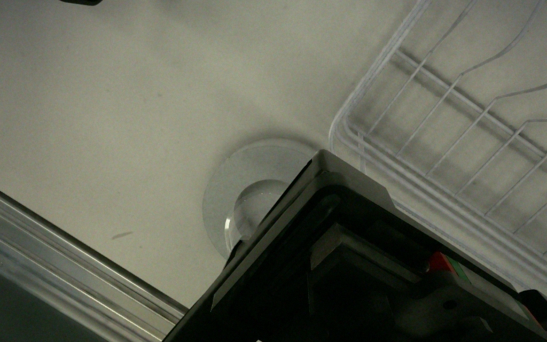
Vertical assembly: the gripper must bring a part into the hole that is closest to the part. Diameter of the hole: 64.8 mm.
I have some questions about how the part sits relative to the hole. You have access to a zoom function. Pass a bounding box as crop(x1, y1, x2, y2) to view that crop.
crop(220, 160, 350, 290)
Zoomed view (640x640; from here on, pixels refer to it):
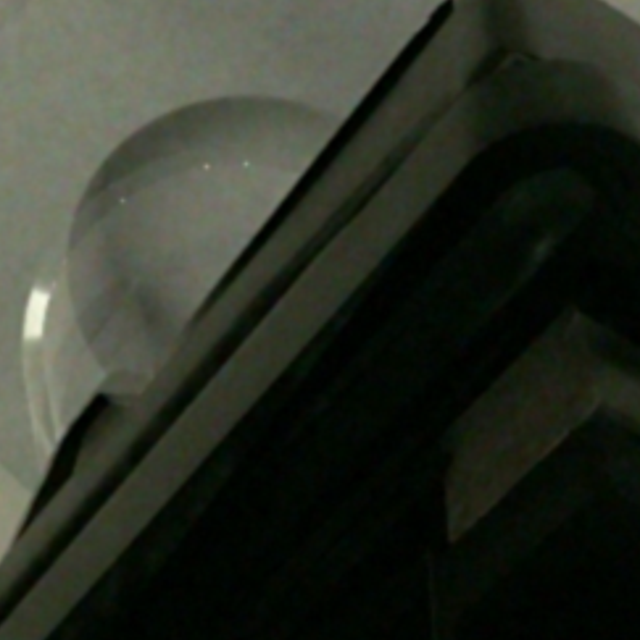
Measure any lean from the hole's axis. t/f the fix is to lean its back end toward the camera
false
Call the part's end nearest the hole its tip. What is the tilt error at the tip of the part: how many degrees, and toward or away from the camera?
5° away from the camera
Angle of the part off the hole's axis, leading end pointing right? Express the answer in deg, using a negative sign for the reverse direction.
-12
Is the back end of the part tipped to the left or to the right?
right
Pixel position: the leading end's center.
(233, 343)
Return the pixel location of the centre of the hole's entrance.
(255, 279)
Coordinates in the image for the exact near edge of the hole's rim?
(308, 104)
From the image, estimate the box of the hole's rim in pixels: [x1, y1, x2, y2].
[66, 96, 448, 450]
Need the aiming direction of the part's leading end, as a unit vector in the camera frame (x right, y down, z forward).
[-0.12, -0.25, 0.96]
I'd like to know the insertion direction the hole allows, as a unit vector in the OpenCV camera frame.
[0.12, -0.26, 0.96]
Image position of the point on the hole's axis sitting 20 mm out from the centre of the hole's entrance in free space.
(239, 331)
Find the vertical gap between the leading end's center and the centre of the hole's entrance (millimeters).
24.5
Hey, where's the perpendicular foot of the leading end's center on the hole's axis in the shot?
(236, 344)
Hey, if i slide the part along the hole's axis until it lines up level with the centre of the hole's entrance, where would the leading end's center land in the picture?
(252, 279)
